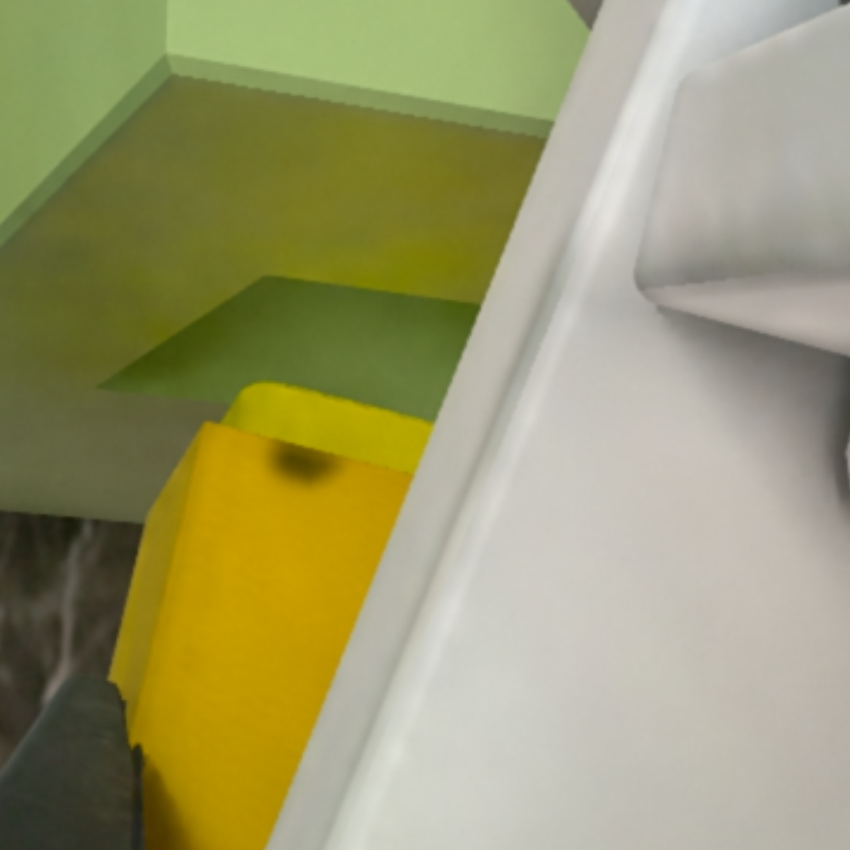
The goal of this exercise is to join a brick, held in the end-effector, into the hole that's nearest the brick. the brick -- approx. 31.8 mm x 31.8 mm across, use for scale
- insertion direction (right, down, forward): [0.03, -0.97, 0.22]

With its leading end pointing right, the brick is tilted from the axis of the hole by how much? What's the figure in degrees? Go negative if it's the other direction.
+11

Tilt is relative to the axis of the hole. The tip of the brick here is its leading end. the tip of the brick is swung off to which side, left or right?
right

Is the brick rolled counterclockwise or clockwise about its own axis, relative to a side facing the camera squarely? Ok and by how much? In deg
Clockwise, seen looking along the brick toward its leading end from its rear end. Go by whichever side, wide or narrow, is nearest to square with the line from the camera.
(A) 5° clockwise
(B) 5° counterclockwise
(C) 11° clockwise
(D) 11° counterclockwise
C

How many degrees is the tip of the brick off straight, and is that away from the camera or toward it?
4°, away from the camera

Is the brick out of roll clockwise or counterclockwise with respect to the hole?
counterclockwise
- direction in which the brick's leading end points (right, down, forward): [0.22, -0.94, 0.27]
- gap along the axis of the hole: 8.2 mm
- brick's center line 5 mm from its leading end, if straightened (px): (392, 530)
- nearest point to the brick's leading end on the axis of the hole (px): (392, 470)
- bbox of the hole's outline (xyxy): [93, 274, 737, 433]
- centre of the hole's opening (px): (393, 365)
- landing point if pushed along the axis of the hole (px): (393, 357)

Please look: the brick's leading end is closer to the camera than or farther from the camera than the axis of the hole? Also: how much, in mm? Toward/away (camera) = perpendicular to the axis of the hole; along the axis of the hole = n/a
2.4 mm closer

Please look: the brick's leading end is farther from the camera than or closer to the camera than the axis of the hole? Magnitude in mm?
2.4 mm closer
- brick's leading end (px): (392, 464)
